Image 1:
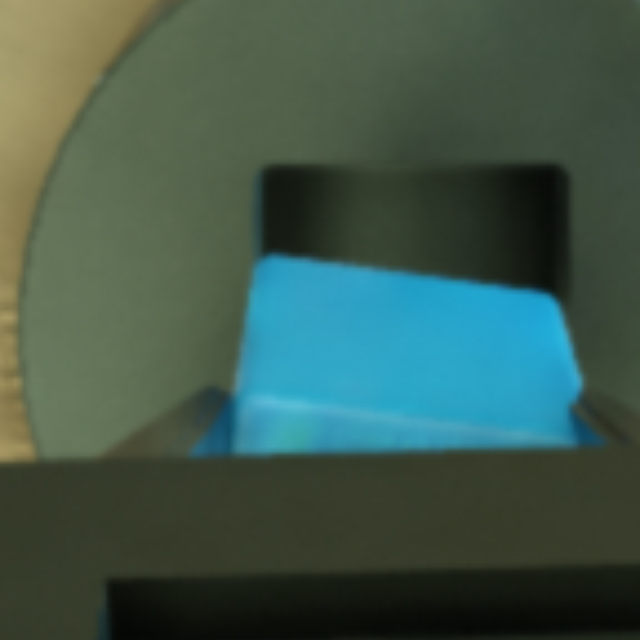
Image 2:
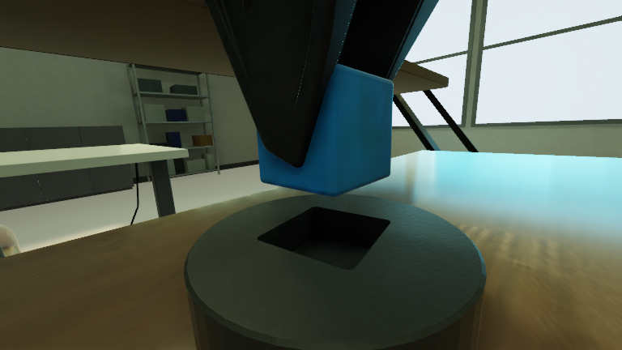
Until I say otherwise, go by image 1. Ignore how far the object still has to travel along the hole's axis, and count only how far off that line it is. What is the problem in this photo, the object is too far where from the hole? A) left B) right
A
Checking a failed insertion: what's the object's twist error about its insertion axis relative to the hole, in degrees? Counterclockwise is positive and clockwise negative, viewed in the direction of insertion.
-9°
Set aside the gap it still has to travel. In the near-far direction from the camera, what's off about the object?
It's too far from the camera.
